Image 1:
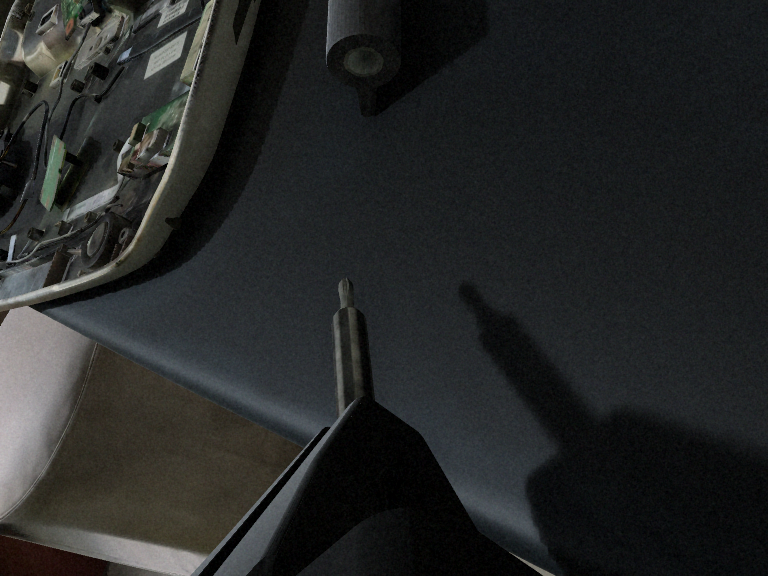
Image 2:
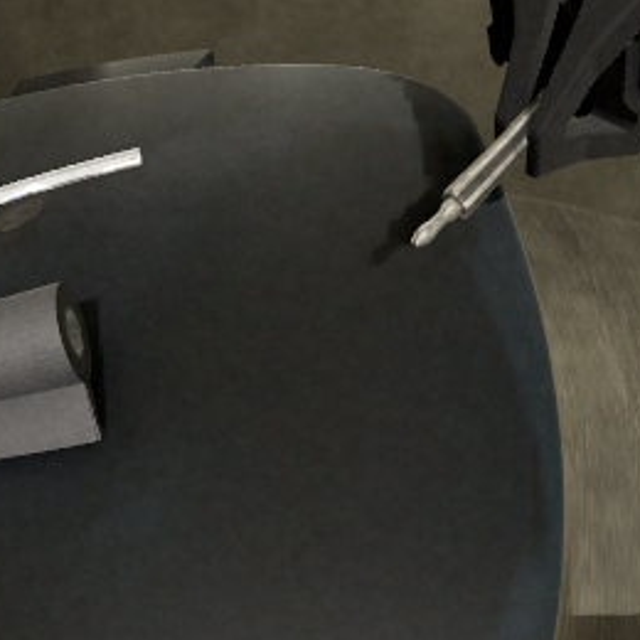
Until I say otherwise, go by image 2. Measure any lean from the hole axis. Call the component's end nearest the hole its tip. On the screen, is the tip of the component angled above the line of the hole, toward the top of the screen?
No

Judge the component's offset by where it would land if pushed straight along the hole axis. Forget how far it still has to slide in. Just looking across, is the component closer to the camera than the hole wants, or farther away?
closer

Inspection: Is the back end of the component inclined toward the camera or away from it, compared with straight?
The back end is inclined 7° away from the camera.
